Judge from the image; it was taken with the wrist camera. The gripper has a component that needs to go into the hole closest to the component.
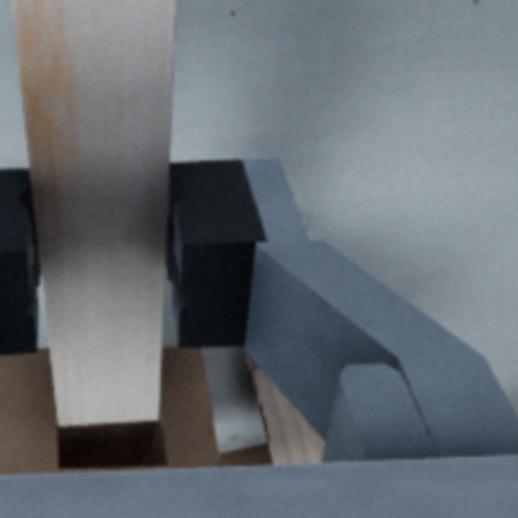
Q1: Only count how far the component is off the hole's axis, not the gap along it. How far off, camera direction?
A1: 5.2 mm too far from the camera.
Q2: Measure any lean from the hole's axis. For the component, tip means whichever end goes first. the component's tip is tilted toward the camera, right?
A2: yes
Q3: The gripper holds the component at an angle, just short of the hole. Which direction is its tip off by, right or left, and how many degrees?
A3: Right, 8 degrees
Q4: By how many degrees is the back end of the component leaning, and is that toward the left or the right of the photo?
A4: 8°, toward the left.
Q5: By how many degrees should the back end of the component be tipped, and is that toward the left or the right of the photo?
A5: 8°, toward the right.
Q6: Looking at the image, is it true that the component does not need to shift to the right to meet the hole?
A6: No
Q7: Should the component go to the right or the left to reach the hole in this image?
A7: The right
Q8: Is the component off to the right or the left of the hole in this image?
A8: The left
